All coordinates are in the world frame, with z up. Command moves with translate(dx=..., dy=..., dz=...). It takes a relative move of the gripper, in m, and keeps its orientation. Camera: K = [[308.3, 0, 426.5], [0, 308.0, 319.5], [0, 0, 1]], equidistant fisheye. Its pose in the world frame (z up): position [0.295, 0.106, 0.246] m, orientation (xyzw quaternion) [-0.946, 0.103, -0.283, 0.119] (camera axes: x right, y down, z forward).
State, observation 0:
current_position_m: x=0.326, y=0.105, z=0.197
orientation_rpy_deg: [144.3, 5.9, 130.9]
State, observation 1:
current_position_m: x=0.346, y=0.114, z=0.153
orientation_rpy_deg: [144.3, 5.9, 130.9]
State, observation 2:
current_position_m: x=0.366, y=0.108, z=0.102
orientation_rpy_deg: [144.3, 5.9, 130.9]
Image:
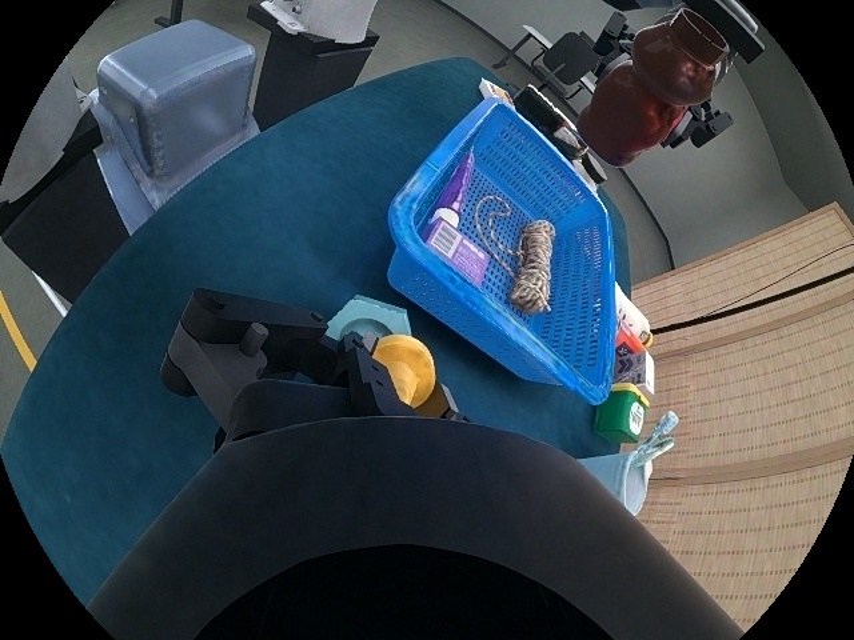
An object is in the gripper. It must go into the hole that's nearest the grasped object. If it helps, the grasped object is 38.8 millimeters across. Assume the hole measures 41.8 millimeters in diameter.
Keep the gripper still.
translate(dx=0.000, dy=0.000, dz=0.000)
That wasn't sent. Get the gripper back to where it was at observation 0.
translate(dx=-0.040, dy=-0.003, dz=0.095)
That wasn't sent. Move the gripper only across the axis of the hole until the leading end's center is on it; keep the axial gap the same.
translate(dx=-0.019, dy=0.006, dz=-0.011)
